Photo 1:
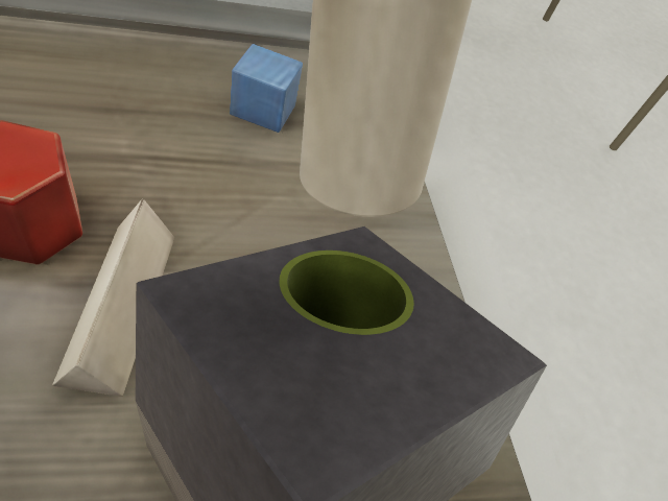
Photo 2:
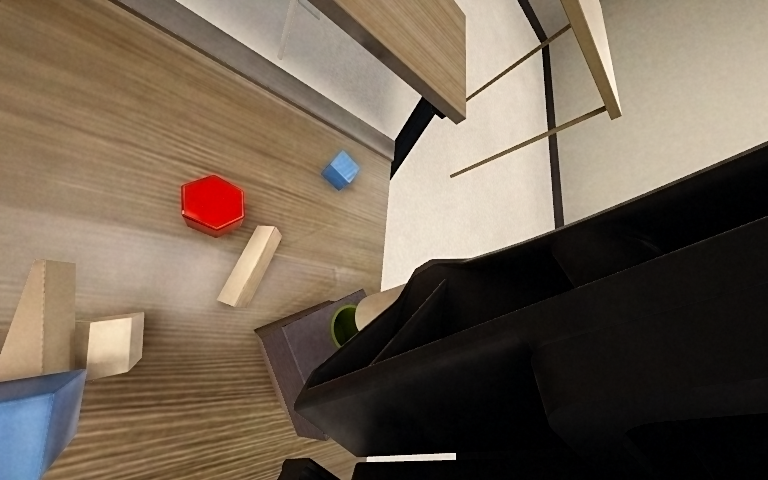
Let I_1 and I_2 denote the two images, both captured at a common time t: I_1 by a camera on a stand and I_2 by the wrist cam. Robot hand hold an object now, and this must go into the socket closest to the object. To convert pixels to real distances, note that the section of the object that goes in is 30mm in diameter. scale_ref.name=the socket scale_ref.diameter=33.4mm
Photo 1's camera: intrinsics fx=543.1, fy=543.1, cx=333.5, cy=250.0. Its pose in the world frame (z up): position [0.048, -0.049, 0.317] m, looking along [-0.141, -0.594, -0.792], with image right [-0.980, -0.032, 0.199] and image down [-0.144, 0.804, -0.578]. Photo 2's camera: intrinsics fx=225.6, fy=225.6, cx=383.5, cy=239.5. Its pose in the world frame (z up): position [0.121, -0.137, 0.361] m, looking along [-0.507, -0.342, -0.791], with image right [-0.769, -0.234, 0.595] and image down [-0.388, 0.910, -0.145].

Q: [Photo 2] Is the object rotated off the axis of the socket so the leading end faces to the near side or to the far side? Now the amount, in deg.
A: 10° to the far side

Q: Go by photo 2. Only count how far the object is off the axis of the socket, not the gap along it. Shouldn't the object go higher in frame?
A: No

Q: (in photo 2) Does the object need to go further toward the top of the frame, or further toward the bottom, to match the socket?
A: Further toward the bottom

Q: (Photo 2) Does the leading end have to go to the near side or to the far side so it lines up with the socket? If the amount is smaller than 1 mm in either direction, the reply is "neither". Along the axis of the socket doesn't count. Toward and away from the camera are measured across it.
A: Far side

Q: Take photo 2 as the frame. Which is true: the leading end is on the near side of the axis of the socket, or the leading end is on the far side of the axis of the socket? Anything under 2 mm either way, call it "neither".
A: Near side

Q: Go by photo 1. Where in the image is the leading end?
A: (360,180)

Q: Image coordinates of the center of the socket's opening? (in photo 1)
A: (347,288)

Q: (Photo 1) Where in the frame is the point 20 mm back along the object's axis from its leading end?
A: (373,104)

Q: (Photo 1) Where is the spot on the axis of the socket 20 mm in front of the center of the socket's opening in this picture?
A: (363,225)

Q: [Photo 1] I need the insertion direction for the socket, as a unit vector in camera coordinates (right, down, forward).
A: [-0.20, 0.83, 0.52]

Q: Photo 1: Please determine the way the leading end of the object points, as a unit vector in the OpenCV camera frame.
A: [-0.10, 0.74, 0.67]

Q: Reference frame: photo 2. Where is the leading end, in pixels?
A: (373,316)

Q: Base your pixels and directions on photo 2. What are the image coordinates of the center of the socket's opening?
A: (352,328)

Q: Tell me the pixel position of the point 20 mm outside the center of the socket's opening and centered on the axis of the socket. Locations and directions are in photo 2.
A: (367,322)

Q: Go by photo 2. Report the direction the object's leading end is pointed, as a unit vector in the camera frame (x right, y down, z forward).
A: [-0.55, 0.36, 0.75]

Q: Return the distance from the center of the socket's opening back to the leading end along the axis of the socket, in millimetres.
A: 32

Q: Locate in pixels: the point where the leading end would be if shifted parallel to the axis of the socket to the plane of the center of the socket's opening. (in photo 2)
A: (348,327)

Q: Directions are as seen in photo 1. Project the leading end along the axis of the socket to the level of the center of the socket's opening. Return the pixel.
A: (334,286)

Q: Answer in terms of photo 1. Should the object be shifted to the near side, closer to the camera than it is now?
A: No

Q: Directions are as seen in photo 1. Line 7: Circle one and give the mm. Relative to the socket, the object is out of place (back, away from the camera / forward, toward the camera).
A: Forward, toward the camera, 1 mm
